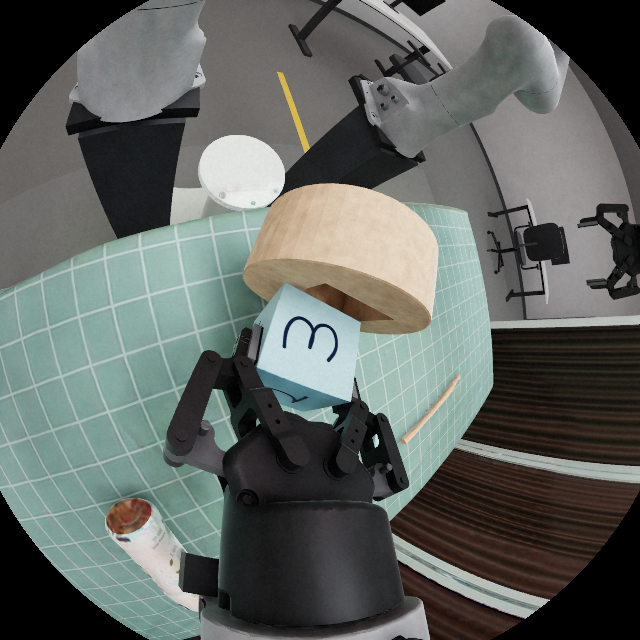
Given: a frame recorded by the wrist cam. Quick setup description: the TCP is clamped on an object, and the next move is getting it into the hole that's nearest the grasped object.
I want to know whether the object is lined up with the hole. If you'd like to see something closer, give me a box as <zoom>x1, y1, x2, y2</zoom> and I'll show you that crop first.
<zoom>180, 210, 410, 440</zoom>
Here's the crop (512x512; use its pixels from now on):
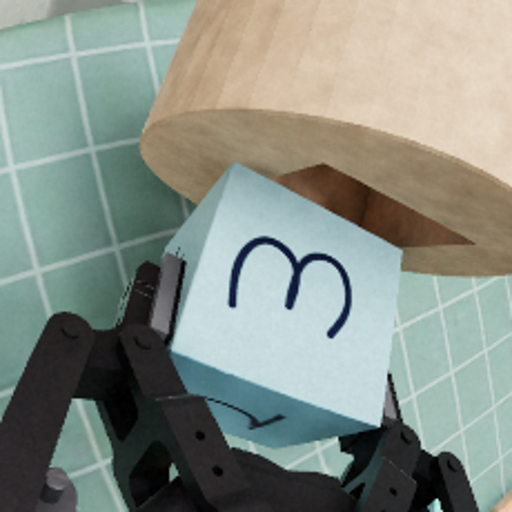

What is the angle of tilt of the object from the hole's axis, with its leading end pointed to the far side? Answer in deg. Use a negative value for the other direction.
21

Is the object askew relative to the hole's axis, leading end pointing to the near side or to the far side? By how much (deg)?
Far side, 21 degrees

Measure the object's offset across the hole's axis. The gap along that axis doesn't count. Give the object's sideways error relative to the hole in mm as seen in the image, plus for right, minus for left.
-21.5 mm

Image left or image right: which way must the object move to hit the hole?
Image right

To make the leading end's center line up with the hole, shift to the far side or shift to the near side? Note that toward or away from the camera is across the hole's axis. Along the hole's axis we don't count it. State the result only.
Near side

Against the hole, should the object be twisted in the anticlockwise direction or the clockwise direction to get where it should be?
clockwise

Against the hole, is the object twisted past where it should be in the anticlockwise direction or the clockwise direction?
anticlockwise

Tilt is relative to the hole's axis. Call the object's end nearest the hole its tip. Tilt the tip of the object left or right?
Right

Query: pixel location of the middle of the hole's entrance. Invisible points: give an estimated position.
(343, 216)

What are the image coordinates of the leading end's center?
(275, 247)

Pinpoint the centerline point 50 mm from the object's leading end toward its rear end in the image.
(244, 368)

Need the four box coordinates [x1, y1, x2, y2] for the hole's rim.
[221, 162, 477, 249]

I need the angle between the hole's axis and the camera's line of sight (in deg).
74 degrees

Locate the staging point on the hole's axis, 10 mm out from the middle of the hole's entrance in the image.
(336, 242)

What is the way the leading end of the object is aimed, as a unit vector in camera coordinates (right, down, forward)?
[0.18, -0.82, 0.55]

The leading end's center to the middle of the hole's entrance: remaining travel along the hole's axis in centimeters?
1.54 cm

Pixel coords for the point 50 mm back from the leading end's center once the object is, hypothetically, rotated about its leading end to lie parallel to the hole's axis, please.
(239, 374)
